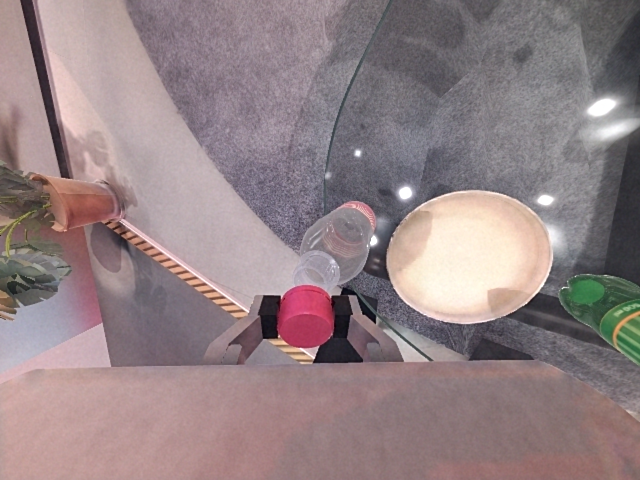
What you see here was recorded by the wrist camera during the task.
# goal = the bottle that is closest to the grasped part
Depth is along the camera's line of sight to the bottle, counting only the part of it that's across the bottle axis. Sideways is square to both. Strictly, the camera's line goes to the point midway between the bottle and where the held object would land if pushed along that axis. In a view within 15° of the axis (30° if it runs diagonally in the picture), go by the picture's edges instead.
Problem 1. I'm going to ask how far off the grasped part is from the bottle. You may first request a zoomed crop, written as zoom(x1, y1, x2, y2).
zoom(250, 250, 360, 360)
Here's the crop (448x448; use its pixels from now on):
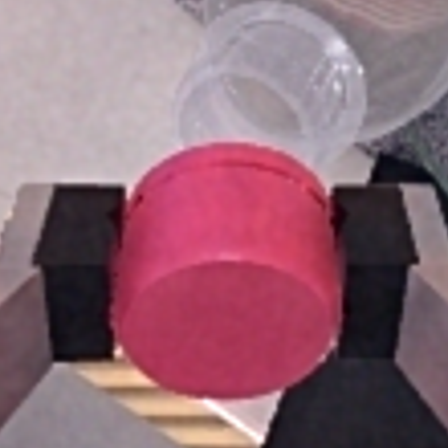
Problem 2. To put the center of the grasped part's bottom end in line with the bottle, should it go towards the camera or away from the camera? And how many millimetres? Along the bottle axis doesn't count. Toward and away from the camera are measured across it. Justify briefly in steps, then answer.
Leading end at [229, 222], bottle at [240, 136]
Gap along the axis ≈ 11.3 mm
Pushed straight on, it lands at [255, 182]
Its miss has a component of 28.5 px away from the camera
Scale that way ≈ 5.09 px/mm
Offset = 28.5 / 5.09 = 5.6 mm
Answer: towards, 5.6 mm
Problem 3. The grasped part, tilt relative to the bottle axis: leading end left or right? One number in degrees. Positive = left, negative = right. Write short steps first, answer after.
Leading end at [229, 222]
10 mm back along its center line: [228, 276]
If it were straight, that would be at [203, 264]
The difference has a component of 28.4 px right
At about 7.28 px/mm, that's 28.4 / 7.28 = 3.9 mm
Its rear end leans asin(3.9 / 10) = 23° that way, so its leading end points left
Answer: 23
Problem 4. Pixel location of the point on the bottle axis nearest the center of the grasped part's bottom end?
[213, 173]
